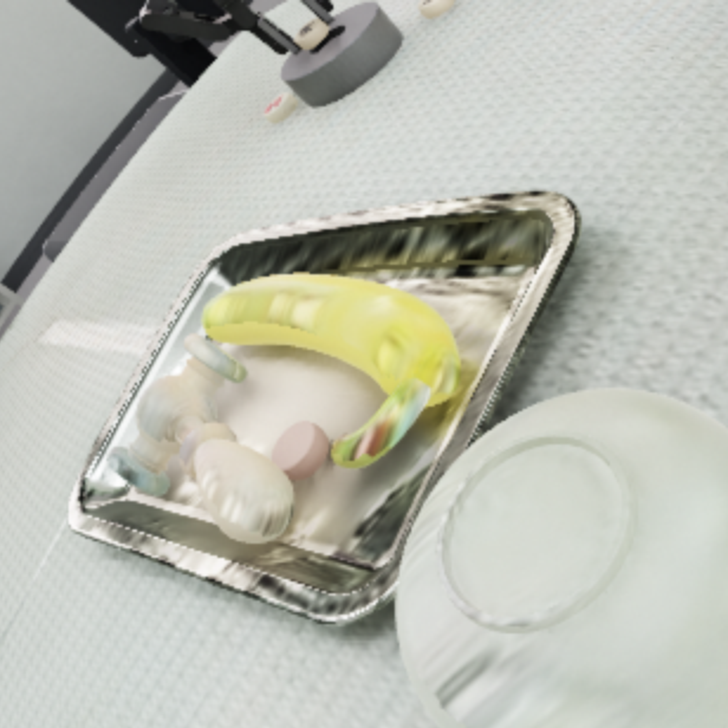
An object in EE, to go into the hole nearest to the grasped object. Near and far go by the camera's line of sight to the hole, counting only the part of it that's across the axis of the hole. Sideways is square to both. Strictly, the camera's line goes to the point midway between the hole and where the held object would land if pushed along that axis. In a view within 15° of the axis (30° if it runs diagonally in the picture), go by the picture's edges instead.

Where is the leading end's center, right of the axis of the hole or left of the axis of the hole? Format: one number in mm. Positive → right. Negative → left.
-4.7
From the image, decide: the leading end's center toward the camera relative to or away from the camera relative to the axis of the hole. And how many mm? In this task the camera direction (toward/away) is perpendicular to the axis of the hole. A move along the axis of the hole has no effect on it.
Can't tell exactly from this view: probably between 13.0 mm toward and 11.0 mm away. A closer look or another angle would help.
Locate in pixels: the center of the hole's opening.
(327, 39)
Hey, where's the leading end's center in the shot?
(317, 38)
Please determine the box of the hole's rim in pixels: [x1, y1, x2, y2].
[310, 25, 345, 54]
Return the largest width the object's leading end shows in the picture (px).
35 px
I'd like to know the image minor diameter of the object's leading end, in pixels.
11 px
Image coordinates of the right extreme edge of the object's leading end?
(330, 26)
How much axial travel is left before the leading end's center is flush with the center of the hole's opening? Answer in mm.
4.1 mm
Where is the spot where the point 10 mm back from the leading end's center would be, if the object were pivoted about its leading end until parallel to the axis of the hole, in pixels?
(308, 28)
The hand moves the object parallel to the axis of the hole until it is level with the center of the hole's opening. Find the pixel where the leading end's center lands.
(321, 42)
